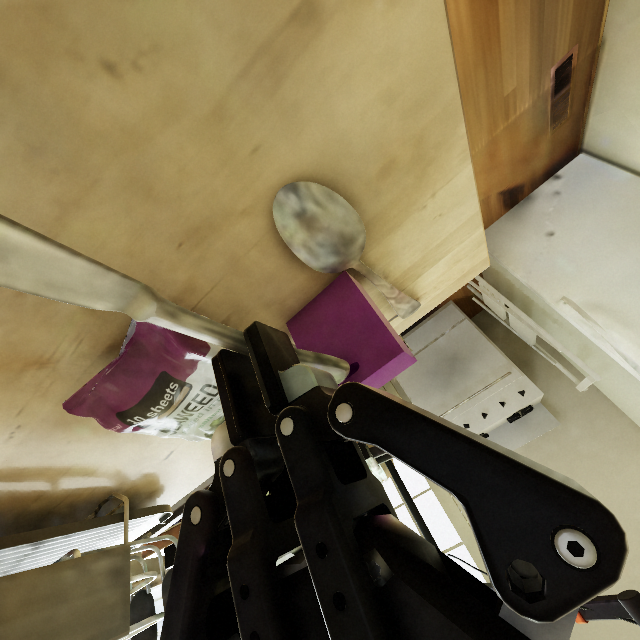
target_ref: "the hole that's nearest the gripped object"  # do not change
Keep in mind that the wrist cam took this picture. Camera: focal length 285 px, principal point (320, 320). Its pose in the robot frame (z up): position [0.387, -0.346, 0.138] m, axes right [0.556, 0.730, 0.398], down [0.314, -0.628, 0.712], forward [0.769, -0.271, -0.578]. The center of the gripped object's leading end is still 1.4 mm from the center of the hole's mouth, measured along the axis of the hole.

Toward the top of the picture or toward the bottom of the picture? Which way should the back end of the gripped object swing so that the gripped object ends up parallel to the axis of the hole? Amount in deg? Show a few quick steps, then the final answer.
Leading end at (341, 379)
50 mm back along its center line: (288, 359)
If it were straight, that would be at (290, 363)
The difference has a component of 2.8 px toward the top of the picture
At about 2.07 px/mm, that's 2.8 / 2.07 = 1.4 mm
Its back end leans asin(1.4 / 50) = 2° that way, so its leading end points toward the bottom of the picture
Answer: 2° down

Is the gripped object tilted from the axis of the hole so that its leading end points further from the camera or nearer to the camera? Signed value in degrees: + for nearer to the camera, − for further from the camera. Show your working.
If it were straight, the gripped object would be seen about 31° from end-on
It's seen about 34° from end-on
Its back end leans 34 - 31 = 3° further from the camera, so its leading end points nearer to the camera
Answer: +3

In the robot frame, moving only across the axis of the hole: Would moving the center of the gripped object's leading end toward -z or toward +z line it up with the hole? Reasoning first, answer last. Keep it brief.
Move toward the bottom of the picture ≈ -1.9 mm, along [0.00, -0.76, 0.65]
Move further from the camera ≈ 0.6 mm, along [0.00, -0.65, -0.76]
z: -1.9 × 0.65 + 0.6 × -0.76 = -1.7 mm
Answer: -z

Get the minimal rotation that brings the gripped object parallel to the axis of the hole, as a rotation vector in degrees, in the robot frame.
[0, 3, 0]

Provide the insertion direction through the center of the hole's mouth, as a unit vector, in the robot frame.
[1.00, 0.00, 0.00]

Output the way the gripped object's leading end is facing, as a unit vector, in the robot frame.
[1.00, 0.01, 0.05]

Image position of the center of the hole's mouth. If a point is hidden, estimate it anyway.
(342, 376)

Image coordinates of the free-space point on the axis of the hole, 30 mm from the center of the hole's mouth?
(315, 367)

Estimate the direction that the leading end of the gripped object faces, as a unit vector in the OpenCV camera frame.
[0.58, 0.34, 0.74]

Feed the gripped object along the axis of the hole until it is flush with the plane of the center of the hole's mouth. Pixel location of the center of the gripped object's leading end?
(342, 379)

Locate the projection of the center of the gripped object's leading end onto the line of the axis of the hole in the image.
(341, 376)

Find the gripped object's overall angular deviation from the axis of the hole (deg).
3
